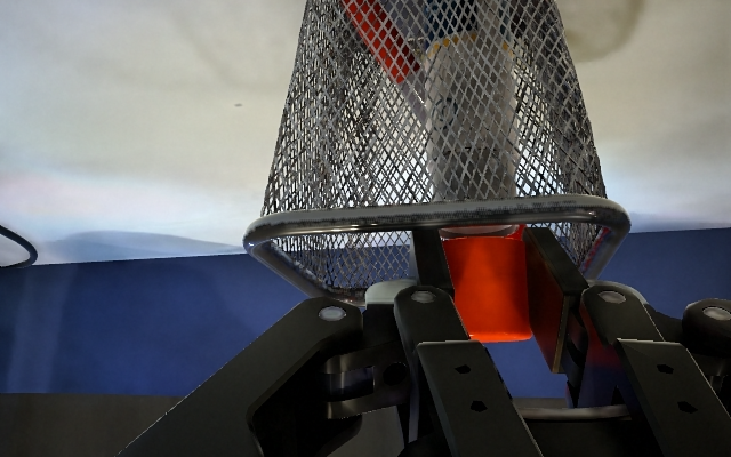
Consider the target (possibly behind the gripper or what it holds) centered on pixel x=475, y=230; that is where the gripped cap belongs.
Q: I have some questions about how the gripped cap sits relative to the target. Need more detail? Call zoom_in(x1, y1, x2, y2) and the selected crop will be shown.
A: zoom_in(390, 210, 580, 400)
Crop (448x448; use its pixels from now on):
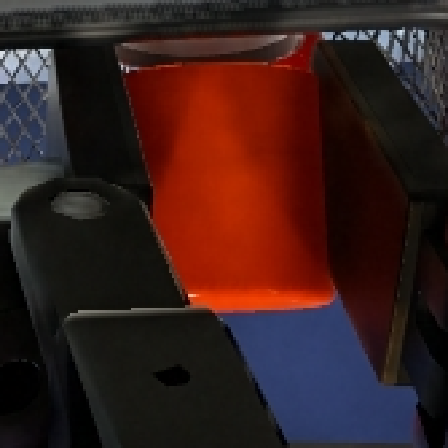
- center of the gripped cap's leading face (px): [203, 86]
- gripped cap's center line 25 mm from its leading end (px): [214, 304]
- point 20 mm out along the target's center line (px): [211, 213]
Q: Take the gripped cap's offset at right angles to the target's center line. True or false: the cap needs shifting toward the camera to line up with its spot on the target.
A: False
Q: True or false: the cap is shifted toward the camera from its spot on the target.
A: True
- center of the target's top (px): [203, 46]
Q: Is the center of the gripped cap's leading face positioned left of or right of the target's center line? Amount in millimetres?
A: left, 0.1 mm
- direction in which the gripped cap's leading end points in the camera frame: [0.00, -0.97, 0.23]
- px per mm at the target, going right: 8.5
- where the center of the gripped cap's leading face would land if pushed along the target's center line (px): [201, 42]
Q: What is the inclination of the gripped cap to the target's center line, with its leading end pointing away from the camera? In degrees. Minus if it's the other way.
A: -4
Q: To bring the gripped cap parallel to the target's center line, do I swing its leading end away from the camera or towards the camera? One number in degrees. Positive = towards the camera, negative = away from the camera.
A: -4
